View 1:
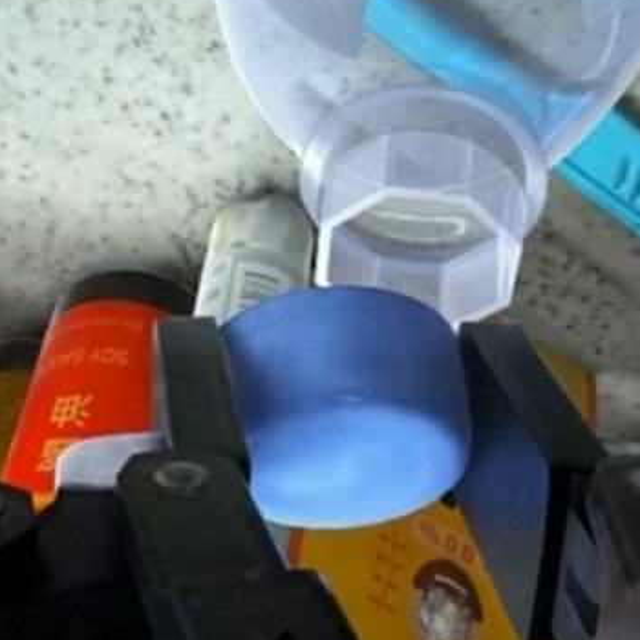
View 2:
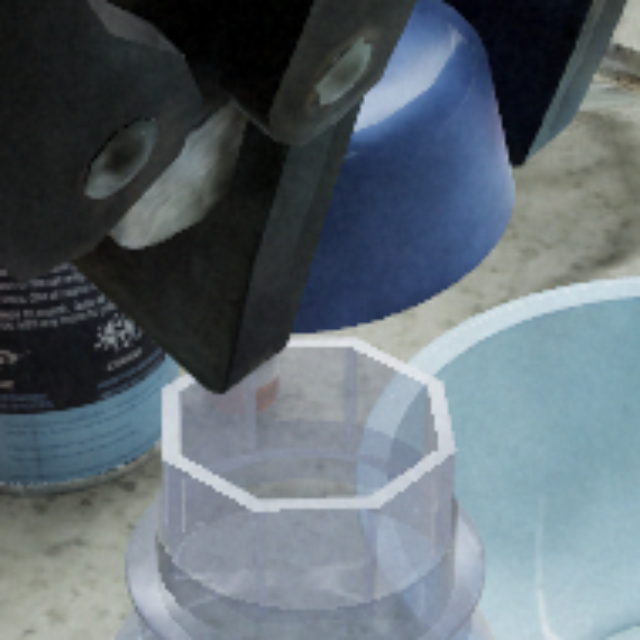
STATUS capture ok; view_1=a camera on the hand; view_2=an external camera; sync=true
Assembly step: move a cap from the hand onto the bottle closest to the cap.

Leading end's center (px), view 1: [328, 362]
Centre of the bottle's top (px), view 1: [415, 265]
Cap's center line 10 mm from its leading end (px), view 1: [336, 432]
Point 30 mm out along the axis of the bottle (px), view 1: [404, 449]
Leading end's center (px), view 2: [333, 220]
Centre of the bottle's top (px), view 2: [307, 419]
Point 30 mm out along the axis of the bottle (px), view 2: [309, 104]
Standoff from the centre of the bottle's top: 13.5 mm
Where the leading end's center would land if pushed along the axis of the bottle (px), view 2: [331, 349]
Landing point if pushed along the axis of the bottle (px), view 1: [337, 286]
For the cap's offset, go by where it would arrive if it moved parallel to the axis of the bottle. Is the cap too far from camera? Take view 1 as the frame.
Yes
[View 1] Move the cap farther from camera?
No
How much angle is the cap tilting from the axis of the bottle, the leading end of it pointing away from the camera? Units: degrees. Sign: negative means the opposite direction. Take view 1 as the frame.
-8
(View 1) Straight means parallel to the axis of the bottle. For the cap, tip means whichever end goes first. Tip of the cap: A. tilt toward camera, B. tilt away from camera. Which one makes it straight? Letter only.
B
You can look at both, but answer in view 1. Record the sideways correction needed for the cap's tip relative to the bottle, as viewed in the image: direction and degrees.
Right, 11°
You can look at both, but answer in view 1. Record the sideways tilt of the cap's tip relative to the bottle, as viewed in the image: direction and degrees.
Left, 11°
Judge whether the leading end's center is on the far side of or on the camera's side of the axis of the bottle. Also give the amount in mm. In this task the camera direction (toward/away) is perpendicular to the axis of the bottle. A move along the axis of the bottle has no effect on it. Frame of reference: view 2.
10.8 mm to the far side
